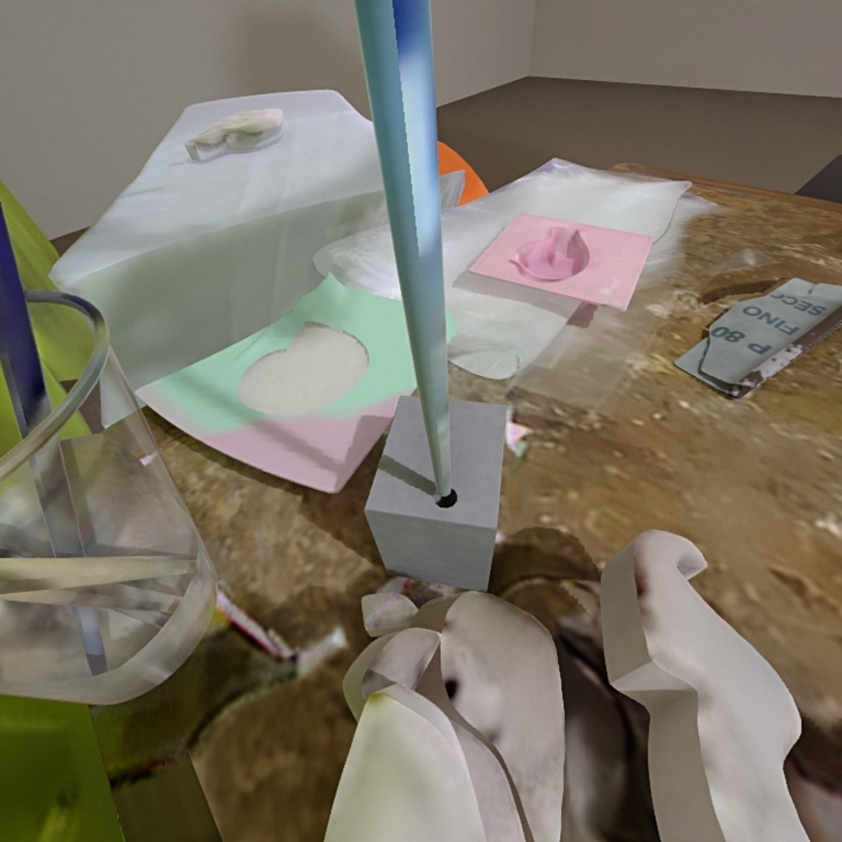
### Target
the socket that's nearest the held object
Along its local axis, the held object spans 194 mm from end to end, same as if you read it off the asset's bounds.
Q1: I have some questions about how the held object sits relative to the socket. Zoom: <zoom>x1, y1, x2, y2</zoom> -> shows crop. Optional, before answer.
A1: <zoom>390, 410, 510, 530</zoom>
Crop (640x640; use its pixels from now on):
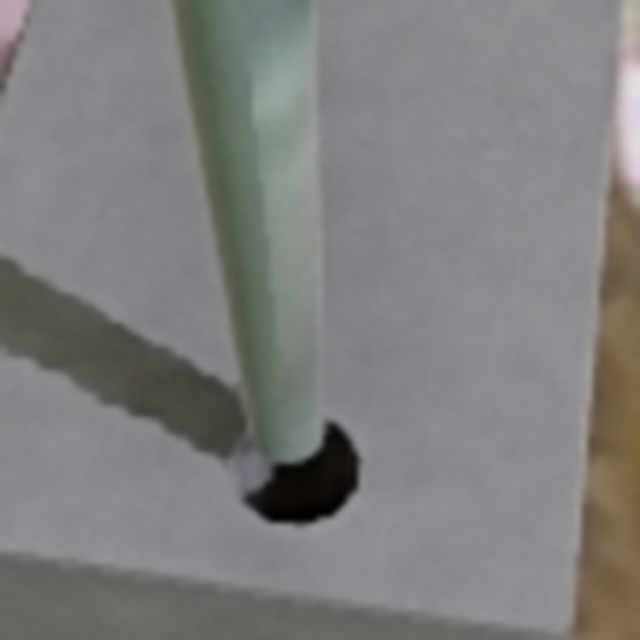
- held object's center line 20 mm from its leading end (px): [262, 162]
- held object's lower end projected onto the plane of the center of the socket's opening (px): [288, 456]
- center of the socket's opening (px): [294, 466]
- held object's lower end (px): [286, 430]
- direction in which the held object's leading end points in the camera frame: [0.09, 0.66, 0.75]
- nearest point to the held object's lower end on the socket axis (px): [293, 440]
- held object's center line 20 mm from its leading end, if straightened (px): [271, 165]
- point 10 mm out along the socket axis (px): [288, 350]
